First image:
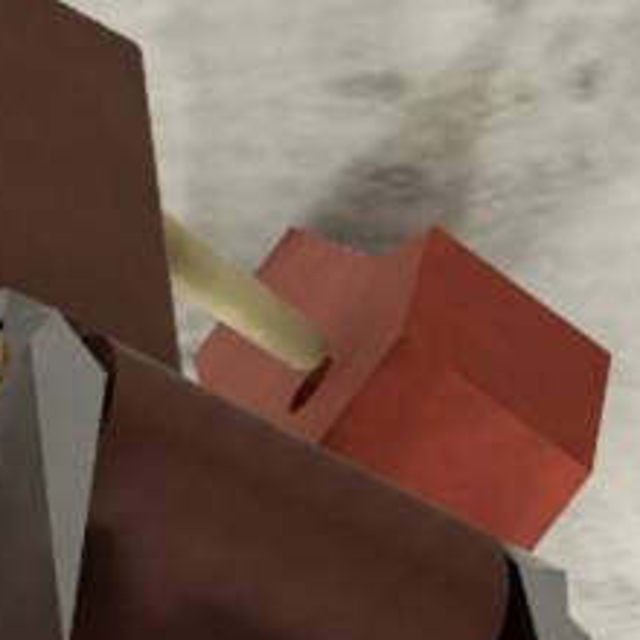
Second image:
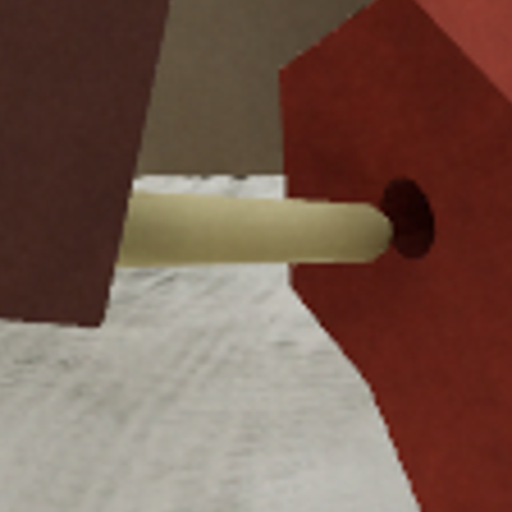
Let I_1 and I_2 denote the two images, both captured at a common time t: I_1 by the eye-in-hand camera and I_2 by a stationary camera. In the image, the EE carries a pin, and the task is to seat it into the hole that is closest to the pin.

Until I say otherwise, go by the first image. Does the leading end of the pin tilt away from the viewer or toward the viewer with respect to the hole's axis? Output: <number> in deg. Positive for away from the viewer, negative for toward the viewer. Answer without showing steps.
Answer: +13
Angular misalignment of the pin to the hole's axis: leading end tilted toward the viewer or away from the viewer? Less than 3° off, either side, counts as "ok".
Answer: away
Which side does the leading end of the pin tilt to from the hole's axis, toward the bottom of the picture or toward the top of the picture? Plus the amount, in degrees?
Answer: 1° up
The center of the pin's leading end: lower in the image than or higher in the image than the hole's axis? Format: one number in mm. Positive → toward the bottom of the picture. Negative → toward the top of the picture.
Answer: -2.0
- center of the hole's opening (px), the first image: (310, 384)
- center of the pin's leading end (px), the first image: (317, 356)
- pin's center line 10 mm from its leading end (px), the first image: (214, 283)
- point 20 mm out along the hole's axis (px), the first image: (92, 225)
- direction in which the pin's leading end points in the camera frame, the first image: [0.79, 0.56, 0.25]
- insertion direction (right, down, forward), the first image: [0.81, 0.59, 0.03]
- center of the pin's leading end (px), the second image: (380, 233)
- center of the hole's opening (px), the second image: (407, 218)
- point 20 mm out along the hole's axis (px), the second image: (136, 286)
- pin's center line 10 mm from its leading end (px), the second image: (241, 231)
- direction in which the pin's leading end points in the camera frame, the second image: [0.91, 0.04, 0.41]
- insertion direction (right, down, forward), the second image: [0.87, -0.17, 0.47]
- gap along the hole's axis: 0.8 mm
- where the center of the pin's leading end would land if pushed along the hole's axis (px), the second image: (391, 230)
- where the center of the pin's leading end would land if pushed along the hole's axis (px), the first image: (326, 362)
